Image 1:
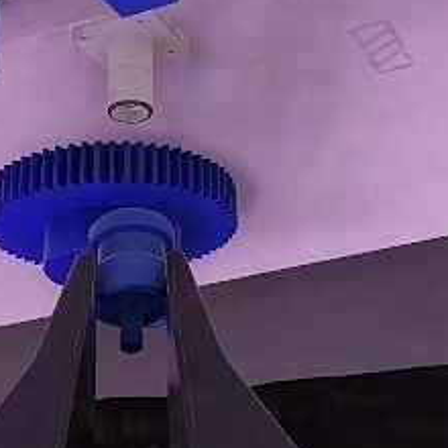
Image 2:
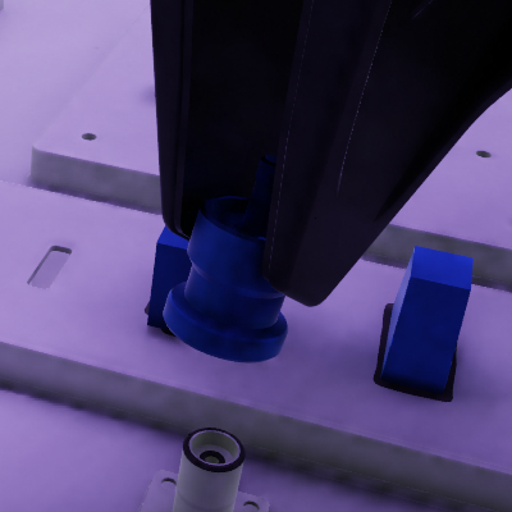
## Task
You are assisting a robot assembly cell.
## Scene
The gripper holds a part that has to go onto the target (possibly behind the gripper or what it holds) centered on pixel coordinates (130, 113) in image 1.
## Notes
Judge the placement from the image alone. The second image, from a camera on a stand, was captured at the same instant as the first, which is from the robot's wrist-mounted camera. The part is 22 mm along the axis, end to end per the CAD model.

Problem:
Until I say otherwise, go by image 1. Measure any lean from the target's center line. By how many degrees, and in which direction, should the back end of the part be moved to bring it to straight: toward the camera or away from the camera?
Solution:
12.9°, away from the camera
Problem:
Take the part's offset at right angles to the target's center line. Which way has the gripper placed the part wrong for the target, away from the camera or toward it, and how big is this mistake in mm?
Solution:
Away from the camera, 4 mm.
